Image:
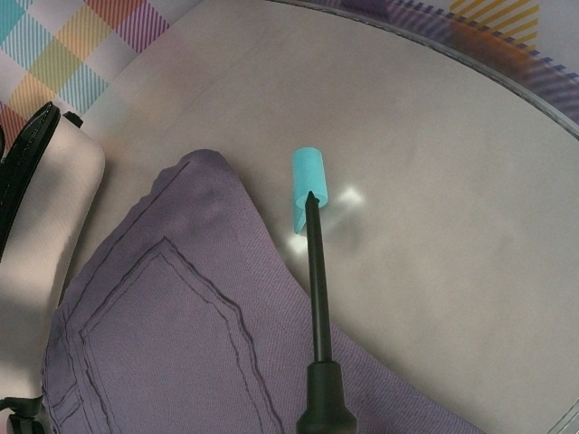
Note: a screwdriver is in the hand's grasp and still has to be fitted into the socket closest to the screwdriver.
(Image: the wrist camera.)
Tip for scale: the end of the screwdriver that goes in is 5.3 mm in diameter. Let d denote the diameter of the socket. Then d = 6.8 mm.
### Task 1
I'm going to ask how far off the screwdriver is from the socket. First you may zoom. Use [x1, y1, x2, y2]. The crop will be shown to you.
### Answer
[230, 150, 350, 270]
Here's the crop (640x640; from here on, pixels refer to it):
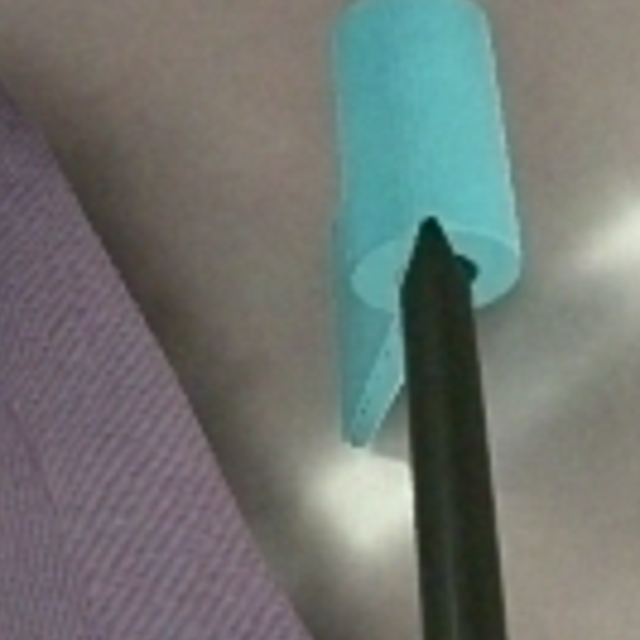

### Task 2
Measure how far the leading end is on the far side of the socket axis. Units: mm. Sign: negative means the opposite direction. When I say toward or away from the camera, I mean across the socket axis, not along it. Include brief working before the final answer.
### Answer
Leading end at (429, 223), socket at (436, 275)
Gap along the axis ≈ 0.3 mm
Pushed straight in, it lands at (429, 220)
Its miss has a component of 55.9 px toward the camera
Scale that way ≈ 6.54 px/mm
Offset = 55.9 / 6.54 = 8.5 mm
So: -8.5

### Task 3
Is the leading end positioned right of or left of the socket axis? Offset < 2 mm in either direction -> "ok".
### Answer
ok

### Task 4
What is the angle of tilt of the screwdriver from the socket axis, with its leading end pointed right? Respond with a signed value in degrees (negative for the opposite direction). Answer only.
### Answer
1

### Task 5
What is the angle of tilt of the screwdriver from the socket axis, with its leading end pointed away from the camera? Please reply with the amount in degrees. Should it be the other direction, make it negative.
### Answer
12

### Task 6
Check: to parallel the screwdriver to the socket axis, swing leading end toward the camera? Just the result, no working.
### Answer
yes

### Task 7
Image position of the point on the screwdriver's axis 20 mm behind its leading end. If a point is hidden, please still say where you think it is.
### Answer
(448, 439)

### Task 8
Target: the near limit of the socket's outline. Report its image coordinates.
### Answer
(434, 254)

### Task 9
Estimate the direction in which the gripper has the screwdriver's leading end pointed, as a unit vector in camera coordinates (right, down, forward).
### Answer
[-0.02, -0.78, 0.63]

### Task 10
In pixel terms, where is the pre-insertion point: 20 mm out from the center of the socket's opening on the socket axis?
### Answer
(459, 509)
